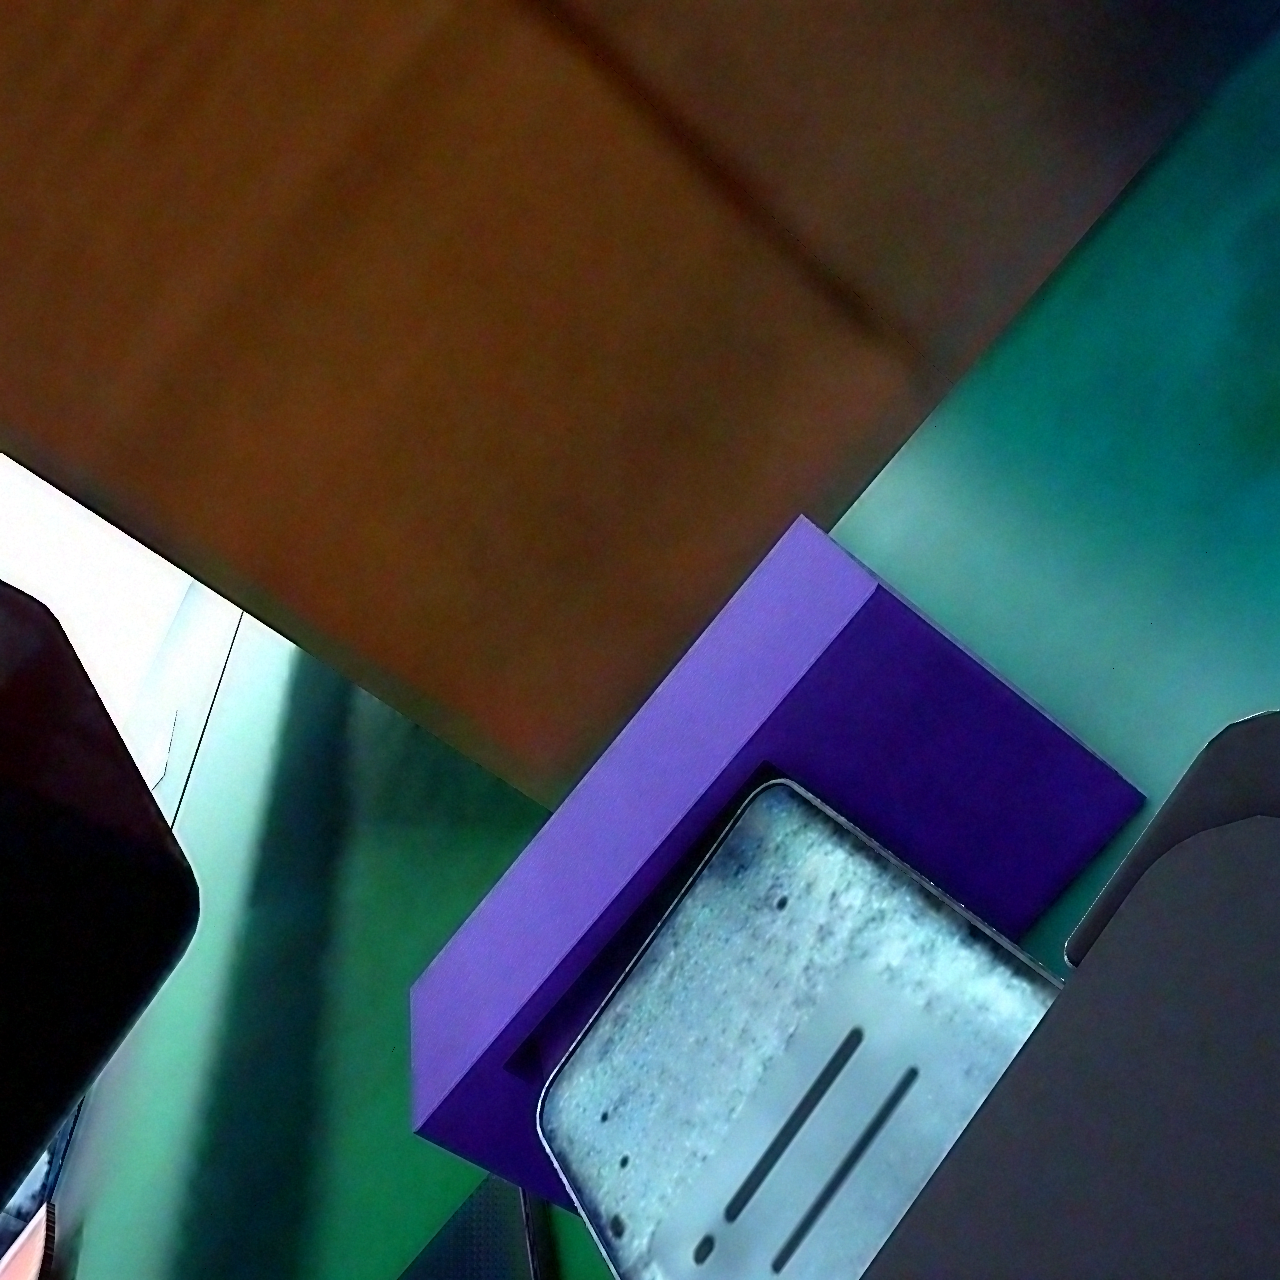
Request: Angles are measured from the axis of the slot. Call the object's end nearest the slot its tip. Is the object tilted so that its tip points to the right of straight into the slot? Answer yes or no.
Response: no
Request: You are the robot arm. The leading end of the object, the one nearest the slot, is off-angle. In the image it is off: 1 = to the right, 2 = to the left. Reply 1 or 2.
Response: 2
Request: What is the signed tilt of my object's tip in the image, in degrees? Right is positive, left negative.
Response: -14°
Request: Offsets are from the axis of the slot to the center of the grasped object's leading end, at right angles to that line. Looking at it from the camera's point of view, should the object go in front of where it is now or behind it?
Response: behind
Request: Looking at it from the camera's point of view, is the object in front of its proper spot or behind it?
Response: front
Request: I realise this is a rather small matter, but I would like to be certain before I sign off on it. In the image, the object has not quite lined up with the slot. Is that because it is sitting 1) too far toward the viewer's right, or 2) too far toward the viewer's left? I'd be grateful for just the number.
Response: 1
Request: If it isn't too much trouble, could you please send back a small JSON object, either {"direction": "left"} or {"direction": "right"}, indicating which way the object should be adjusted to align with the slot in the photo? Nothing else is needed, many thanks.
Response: {"direction": "left"}
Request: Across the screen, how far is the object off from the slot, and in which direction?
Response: 1.2 mm to the right
